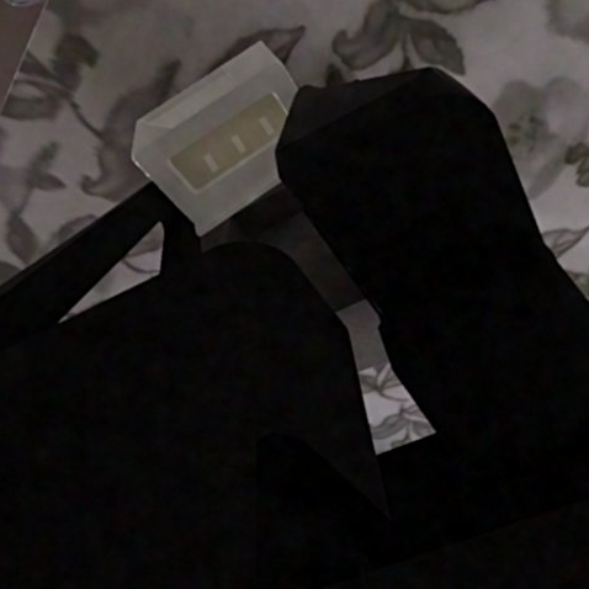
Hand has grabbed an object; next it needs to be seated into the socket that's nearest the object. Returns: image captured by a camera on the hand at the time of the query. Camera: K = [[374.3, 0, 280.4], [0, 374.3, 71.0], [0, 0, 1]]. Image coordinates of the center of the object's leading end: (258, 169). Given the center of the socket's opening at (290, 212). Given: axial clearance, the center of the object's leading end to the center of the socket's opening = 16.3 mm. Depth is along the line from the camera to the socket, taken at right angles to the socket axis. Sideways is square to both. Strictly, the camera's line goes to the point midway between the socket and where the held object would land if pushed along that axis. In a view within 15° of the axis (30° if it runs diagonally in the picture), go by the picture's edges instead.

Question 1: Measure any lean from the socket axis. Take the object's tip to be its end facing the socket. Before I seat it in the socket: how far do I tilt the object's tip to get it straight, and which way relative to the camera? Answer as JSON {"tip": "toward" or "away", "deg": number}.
{"tip": "toward", "deg": 8}
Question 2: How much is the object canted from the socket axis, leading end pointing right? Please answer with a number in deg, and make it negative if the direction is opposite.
0
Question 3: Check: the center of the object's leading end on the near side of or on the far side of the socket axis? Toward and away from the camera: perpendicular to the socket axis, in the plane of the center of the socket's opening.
far side
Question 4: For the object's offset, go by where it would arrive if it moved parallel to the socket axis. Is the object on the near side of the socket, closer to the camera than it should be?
No
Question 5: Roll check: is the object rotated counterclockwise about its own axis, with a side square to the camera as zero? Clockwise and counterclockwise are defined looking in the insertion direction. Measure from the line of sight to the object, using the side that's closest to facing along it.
no
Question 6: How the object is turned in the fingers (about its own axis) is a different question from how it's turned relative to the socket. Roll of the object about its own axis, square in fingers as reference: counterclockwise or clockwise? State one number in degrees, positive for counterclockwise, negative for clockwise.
12
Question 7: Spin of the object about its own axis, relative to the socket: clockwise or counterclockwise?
counterclockwise
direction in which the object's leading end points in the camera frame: [0.48, 0.77, 0.42]
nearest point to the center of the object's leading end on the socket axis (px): (263, 177)
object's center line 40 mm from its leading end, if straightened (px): (184, 74)
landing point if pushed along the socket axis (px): (284, 203)
